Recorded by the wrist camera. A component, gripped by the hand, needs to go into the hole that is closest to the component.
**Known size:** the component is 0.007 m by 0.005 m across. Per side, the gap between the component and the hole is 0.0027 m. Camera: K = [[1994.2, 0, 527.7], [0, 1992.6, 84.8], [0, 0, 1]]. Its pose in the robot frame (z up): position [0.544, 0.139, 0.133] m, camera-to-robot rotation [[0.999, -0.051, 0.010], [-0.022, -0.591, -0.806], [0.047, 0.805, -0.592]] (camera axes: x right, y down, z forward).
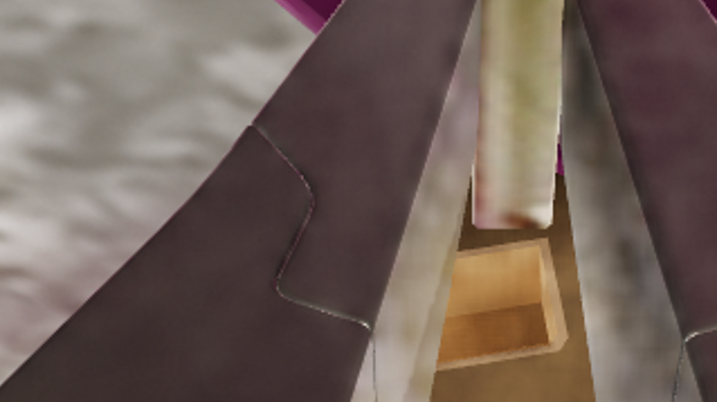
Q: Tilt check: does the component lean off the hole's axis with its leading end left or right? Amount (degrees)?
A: left, 3°
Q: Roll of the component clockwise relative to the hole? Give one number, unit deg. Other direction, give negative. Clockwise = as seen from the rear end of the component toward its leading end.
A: 9
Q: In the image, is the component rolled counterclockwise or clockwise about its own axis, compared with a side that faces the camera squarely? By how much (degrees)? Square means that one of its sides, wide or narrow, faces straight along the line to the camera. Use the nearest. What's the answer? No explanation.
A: counterclockwise, 3°
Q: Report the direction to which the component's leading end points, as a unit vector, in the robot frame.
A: [-0.05, -1.00, -0.04]
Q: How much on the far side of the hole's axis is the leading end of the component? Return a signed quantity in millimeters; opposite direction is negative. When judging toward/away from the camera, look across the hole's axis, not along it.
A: 6
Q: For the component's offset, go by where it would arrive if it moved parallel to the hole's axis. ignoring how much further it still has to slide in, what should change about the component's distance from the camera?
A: make it closer
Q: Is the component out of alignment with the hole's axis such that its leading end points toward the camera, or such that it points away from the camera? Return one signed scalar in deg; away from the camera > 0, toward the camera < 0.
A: 2
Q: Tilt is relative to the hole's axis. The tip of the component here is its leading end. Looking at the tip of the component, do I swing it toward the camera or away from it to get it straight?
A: Toward
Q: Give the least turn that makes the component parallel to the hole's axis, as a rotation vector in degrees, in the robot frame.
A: [-2, 0, 3]
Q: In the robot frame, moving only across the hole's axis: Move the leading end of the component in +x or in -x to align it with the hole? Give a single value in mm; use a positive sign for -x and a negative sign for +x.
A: 3
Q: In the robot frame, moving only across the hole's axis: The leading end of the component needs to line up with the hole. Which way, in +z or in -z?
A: +z
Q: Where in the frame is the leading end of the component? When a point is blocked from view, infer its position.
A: [511, 204]
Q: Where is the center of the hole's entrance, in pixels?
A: [482, 304]
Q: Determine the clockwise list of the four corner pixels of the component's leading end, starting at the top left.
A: [472, 180], [550, 180], [551, 228], [472, 228]
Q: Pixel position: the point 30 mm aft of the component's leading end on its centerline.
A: [520, 4]
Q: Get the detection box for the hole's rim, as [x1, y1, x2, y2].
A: [406, 245, 559, 365]
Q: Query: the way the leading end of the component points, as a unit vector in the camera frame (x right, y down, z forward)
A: [-0.03, 0.56, 0.83]
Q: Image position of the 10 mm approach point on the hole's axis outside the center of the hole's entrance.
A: [477, 246]
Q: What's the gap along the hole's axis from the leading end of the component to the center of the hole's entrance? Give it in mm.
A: 8 mm
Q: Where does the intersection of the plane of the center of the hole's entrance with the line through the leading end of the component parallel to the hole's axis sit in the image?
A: [514, 248]
